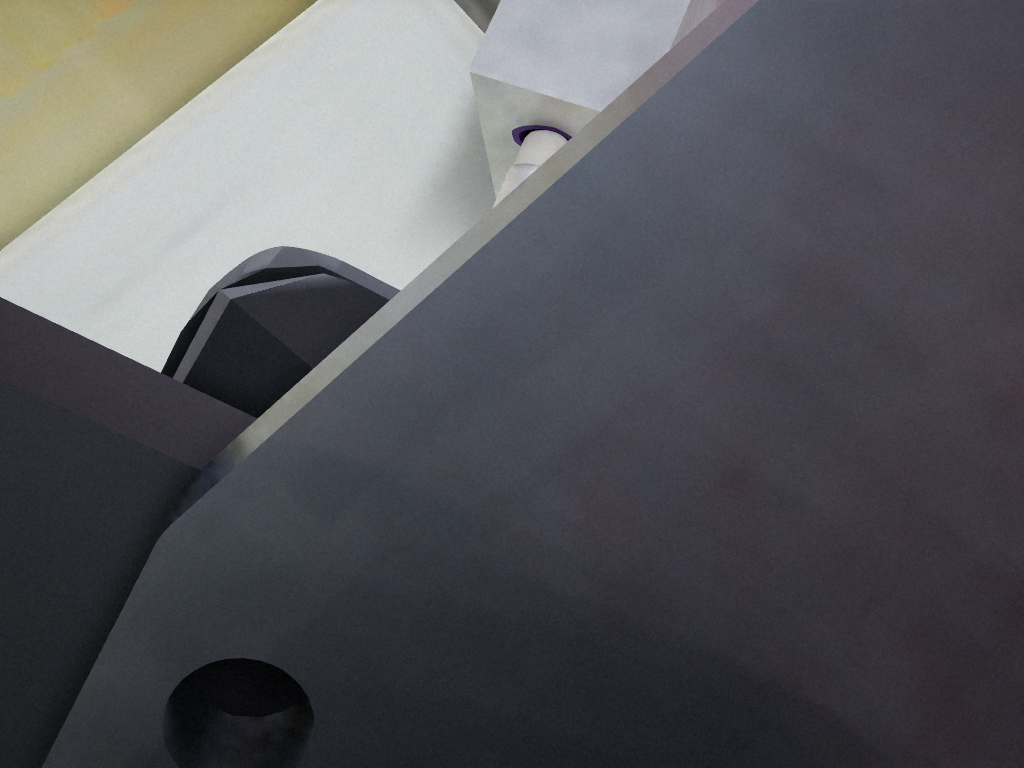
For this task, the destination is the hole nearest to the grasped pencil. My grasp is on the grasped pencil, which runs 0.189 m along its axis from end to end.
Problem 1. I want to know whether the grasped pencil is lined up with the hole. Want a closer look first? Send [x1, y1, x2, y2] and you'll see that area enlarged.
[480, 70, 610, 200]
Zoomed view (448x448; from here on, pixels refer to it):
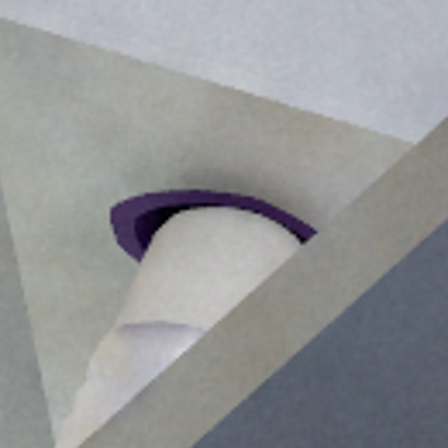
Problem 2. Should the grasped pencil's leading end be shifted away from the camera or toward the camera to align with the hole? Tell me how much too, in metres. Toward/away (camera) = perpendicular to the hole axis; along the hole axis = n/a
Away, 0.003 m
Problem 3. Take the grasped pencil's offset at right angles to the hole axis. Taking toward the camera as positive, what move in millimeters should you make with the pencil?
-3 mm
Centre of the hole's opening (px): (240, 263)
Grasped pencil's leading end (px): (246, 247)
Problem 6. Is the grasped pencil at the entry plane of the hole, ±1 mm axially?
Yes
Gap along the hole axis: 0.001 m
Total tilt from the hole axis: 1.8°
